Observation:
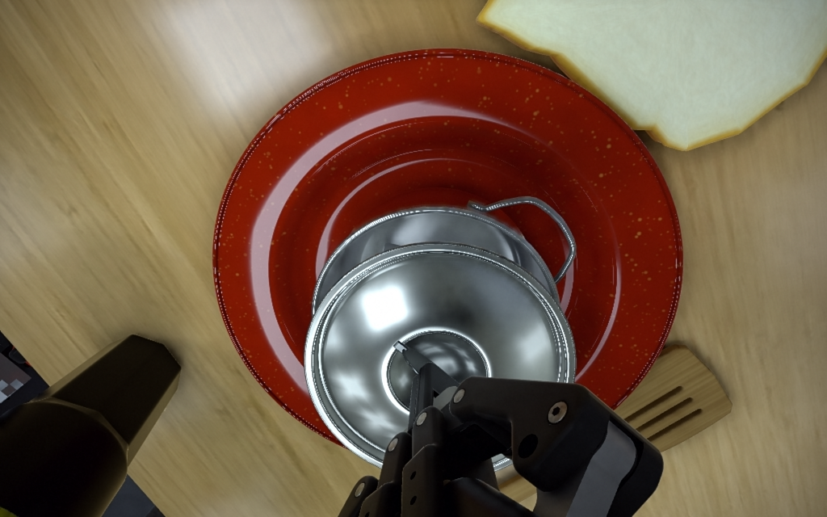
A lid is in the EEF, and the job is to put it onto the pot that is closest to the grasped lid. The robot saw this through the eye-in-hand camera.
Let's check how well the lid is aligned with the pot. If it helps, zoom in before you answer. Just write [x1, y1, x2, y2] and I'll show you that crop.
[220, 27, 710, 517]
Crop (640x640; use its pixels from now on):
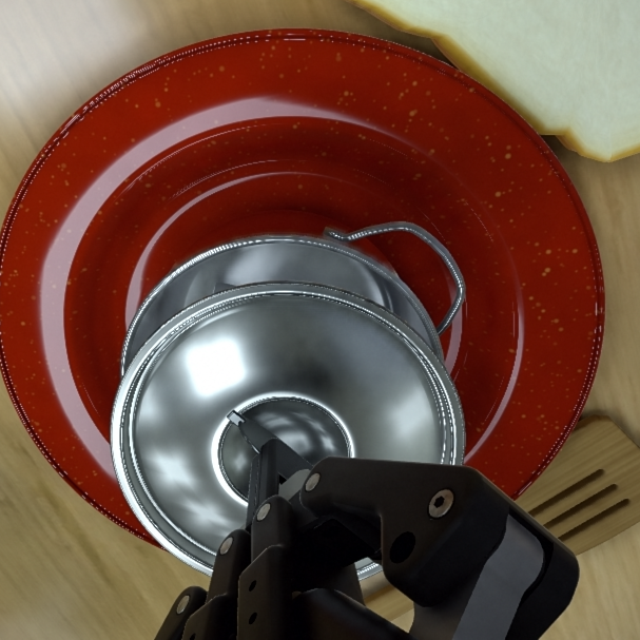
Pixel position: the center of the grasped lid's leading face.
(284, 442)
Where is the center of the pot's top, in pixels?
(279, 392)
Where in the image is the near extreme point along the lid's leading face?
(287, 290)
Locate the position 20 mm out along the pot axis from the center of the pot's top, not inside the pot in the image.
(279, 423)
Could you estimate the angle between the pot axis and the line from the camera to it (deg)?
32
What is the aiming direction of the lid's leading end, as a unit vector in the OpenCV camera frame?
[0.05, -0.31, 0.95]
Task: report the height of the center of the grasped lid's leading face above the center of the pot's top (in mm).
16
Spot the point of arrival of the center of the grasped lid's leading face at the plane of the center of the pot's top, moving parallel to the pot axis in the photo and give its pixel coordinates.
(285, 416)
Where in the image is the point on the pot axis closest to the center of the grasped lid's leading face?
(279, 417)
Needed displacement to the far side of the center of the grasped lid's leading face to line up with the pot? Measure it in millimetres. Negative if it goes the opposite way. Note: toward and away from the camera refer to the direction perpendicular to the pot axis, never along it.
-11
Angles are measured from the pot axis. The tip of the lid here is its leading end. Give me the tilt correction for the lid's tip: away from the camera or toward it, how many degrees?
Toward the camera, 6°
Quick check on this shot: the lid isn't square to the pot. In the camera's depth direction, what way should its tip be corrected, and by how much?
Toward the camera, 6°
